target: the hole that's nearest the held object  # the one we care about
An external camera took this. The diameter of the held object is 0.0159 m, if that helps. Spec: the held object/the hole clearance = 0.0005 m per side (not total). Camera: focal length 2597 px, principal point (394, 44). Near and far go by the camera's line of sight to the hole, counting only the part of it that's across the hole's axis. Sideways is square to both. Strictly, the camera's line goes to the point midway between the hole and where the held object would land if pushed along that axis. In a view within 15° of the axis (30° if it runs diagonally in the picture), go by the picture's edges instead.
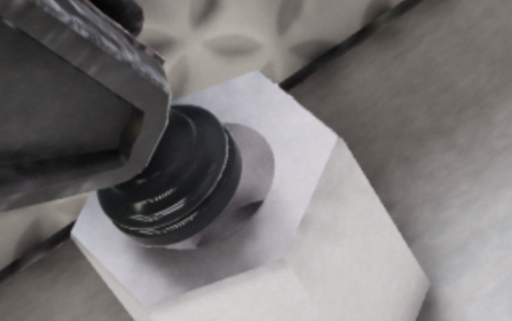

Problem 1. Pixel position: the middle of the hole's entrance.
(203, 184)
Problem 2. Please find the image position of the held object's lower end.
(180, 187)
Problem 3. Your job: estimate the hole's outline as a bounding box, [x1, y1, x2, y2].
[132, 122, 274, 249]
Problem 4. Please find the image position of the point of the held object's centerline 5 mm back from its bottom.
(157, 161)
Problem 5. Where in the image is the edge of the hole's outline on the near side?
(235, 231)
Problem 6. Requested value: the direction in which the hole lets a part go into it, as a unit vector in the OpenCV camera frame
[0.35, 0.62, 0.71]
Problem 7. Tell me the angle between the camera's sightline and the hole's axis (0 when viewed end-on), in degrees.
45°
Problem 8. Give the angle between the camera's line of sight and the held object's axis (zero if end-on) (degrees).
47°
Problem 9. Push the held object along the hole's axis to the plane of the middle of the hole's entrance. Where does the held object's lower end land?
(186, 195)
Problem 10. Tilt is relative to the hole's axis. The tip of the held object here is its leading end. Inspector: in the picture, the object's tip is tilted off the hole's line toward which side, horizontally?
Right
